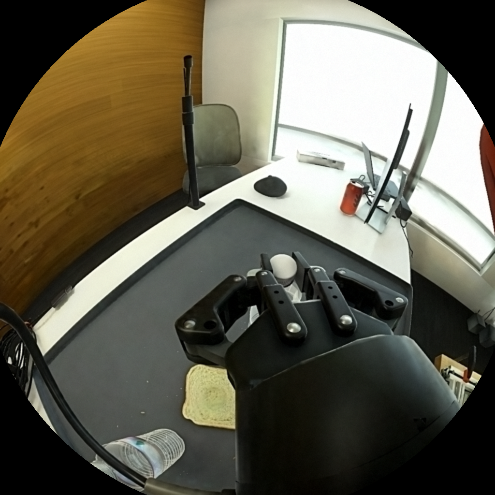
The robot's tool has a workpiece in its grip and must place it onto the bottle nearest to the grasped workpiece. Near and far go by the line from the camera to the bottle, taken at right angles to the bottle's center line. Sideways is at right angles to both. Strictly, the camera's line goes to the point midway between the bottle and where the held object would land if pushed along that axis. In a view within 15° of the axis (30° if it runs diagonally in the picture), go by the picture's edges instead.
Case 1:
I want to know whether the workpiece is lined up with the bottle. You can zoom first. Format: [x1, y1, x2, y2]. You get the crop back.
[250, 250, 350, 350]
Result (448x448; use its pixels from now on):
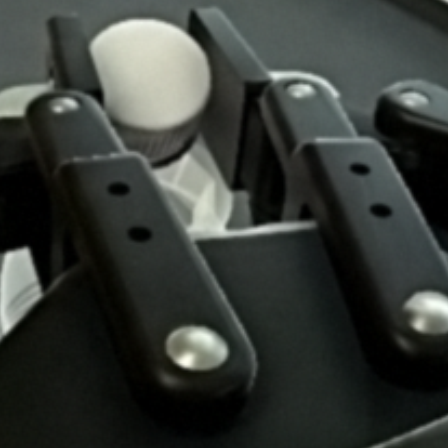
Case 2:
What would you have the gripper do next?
Swing the workpiece's top 7.8° away from the viewer, pivoting on its lower end. Move the workpiece 11.5 mm to the right and 12.6 mm toward the viewer. Then push it straight on.
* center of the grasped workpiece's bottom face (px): [136, 112]
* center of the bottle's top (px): [167, 191]
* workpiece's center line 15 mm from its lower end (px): [147, 75]
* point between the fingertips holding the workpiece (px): [131, 53]
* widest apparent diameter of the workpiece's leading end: 131 px
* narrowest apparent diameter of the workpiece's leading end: 114 px
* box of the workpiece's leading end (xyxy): [70, 57, 200, 172]
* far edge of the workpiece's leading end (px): [155, 60]
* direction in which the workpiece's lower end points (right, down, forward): [0.01, 0.60, 0.80]
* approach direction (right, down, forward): [-0.04, 0.70, 0.71]
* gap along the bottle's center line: 4.9 mm
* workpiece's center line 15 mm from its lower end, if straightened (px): [150, 67]
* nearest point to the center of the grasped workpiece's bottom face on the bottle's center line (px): [172, 178]
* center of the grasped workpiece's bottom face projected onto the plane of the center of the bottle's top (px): [132, 126]
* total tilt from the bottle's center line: 7.8°
